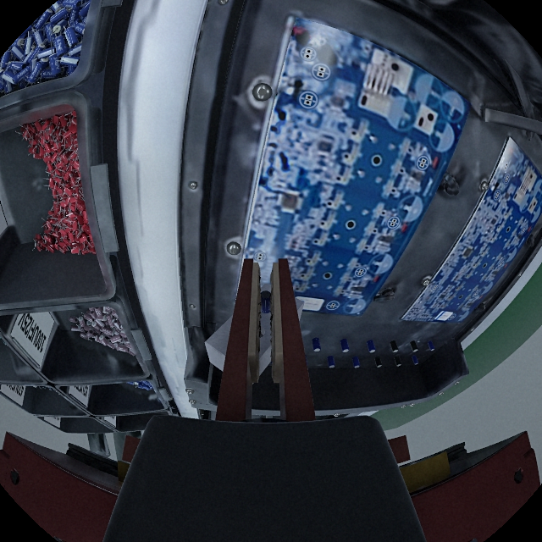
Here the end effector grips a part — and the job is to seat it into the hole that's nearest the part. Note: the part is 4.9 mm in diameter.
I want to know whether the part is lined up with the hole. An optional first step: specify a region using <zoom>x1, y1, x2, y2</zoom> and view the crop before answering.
<zoom>220, 270, 320, 370</zoom>
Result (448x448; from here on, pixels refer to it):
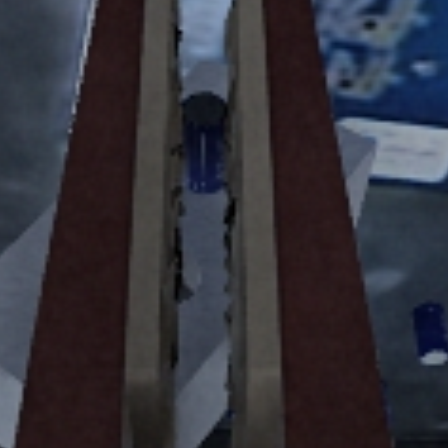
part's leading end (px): (205, 177)
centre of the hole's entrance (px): (162, 274)
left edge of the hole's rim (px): (123, 270)
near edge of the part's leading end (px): (204, 198)
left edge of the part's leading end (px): (180, 176)
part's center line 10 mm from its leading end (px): (204, 115)
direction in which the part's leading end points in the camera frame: [0.00, 0.70, 0.71]
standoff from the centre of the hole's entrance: 20.1 mm
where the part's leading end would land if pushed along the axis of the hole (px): (194, 289)
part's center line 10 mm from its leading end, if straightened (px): (212, 108)
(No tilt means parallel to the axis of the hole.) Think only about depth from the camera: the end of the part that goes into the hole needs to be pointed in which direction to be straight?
Toward the camera
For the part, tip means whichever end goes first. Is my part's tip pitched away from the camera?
Yes.
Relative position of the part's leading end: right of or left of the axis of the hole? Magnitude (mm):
3.7 mm right
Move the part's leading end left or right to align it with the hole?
left
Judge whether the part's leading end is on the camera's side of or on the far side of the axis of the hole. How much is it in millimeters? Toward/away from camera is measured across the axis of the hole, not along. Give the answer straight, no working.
1.8 mm to the camera's side
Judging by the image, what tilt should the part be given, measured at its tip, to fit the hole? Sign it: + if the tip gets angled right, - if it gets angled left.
-4°
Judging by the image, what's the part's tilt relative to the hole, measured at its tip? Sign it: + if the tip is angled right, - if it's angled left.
4°
